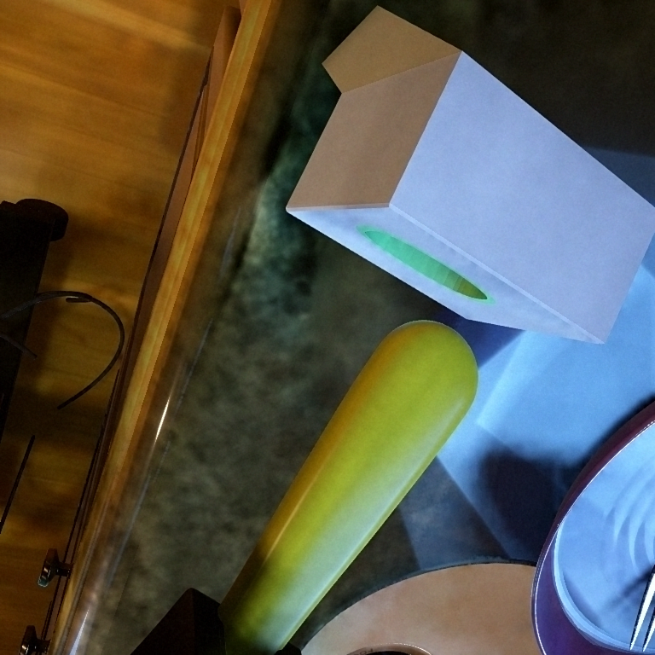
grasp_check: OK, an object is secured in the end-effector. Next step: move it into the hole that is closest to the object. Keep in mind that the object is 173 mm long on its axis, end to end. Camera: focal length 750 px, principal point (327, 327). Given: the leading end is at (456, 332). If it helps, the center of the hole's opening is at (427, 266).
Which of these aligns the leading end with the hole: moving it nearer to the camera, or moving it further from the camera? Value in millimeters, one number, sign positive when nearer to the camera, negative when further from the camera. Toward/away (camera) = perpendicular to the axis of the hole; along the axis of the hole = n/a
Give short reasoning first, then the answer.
Leading end at (456, 332), hole at (427, 266)
Gap along the axis ≈ 10.1 mm
Pushed straight in, it lands at (479, 284)
Its miss has a component of 4.7 px nearer to the camera
Scale that way ≈ 1.13 px/mm
Offset = 4.7 / 1.13 = 4.2 mm
So: -4.2

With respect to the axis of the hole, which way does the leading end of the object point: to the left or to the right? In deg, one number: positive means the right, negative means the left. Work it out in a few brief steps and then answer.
Leading end at (456, 332)
50 mm back along its center line: (299, 556)
If it were straight, that would be at (341, 581)
The difference has a component of 48.8 px to the left
At about 5.59 px/mm, that's 48.8 / 5.59 = 8.7 mm
Its rear end leans asin(8.7 / 50) = 10° that way, so its leading end points to the right
So: 10

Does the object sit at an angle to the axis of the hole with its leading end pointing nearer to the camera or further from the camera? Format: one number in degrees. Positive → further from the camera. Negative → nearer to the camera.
2
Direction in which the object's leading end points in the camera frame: [0.58, -0.81, 0.10]
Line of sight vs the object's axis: 79 degrees
